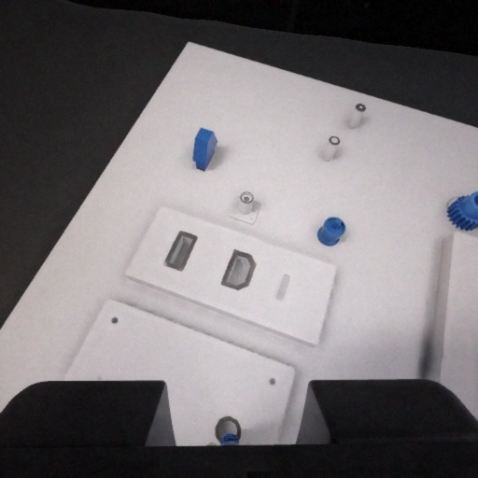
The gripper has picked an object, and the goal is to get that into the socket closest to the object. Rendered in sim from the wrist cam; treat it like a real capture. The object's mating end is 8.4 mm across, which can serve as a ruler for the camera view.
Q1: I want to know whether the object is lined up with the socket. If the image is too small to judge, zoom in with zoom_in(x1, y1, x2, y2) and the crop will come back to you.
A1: zoom_in(190, 378, 290, 478)
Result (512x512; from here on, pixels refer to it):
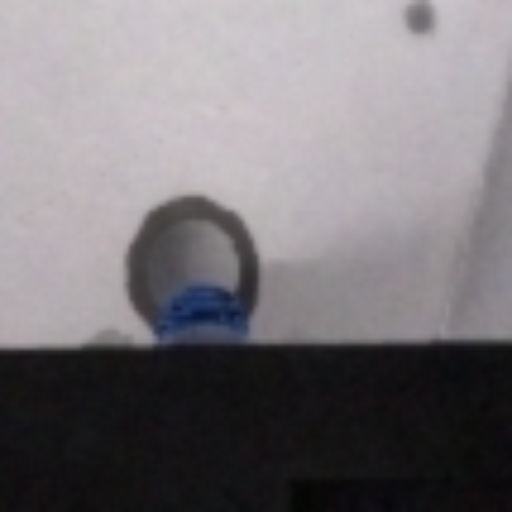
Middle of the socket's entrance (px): (192, 271)
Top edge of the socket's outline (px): (193, 218)
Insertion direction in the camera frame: [-0.06, 0.42, 0.90]
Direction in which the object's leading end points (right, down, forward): [-0.03, 0.25, 0.97]
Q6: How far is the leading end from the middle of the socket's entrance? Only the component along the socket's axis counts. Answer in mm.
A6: Can't tell exactly when looking along the axis: roughly 2 to 22 mm. A look from the side would settle it.
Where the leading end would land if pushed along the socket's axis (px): (199, 324)
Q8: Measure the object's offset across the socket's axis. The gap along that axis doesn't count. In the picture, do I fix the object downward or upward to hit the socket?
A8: Fix it upward in the picture.
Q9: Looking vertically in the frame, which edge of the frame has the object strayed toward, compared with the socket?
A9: The bottom edge
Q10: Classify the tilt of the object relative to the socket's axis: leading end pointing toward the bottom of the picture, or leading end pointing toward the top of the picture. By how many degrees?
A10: Can't tell exactly from this view: somewhere between 30° up and 10° down. I'd look again from closer, or from another side.
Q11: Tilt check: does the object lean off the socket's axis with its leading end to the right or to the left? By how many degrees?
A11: Can't tell exactly from this view: somewhere between 21° left and 25° right. I'd look again from closer, or from another side.
